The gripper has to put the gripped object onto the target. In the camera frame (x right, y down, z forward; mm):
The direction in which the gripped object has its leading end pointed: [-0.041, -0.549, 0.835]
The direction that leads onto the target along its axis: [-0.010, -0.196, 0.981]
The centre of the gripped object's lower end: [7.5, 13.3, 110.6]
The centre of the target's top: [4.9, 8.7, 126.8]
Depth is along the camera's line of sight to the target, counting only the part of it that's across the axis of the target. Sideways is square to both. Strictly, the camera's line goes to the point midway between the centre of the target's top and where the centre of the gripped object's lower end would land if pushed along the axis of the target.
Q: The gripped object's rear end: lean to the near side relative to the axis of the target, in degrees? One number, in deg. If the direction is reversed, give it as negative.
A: -22
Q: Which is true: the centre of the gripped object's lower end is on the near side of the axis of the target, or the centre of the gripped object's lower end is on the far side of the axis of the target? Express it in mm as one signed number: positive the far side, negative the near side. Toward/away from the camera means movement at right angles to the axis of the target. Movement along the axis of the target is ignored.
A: 2
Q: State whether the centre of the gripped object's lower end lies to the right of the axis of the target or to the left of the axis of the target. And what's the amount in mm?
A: 2 mm right
